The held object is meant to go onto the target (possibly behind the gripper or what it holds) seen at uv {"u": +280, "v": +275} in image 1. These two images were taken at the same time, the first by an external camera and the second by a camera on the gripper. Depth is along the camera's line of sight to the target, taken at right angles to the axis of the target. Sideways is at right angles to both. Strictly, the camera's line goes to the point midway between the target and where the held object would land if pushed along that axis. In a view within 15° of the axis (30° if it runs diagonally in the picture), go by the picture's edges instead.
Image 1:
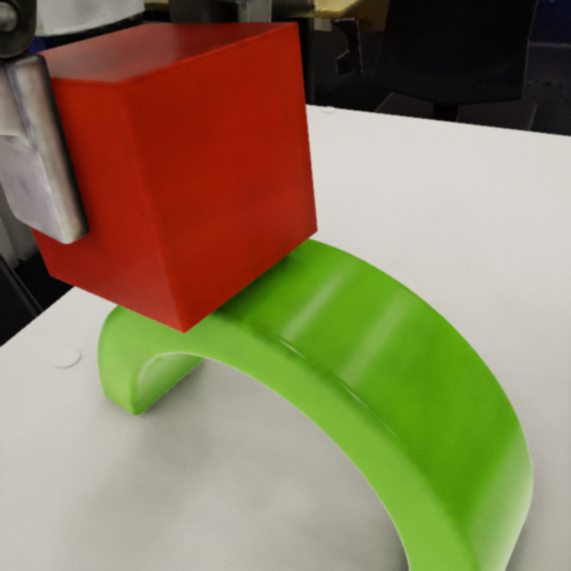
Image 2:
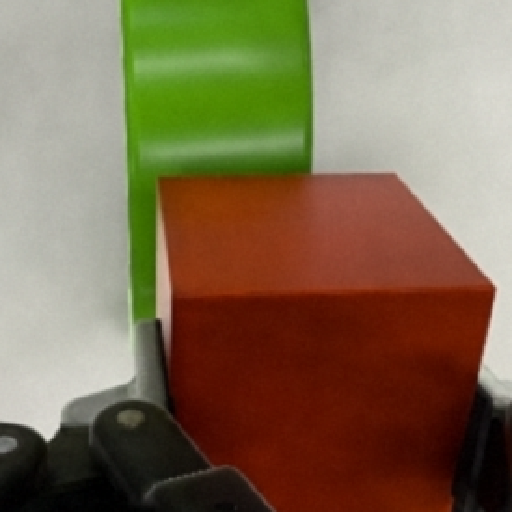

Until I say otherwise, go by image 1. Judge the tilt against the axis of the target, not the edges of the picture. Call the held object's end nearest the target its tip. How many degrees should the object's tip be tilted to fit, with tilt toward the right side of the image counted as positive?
-4°
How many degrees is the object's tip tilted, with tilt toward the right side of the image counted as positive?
4°
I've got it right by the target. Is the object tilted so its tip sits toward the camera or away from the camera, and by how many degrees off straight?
Tip toward the camera, 4°
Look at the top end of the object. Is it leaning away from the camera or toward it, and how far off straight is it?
Away from the camera, 4 degrees
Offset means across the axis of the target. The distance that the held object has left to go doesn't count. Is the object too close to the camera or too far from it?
Too far
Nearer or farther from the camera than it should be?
farther
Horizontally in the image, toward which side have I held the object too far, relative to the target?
The left.
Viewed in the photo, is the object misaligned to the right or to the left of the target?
Left
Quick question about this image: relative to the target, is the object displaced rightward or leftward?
It's displaced leftward.
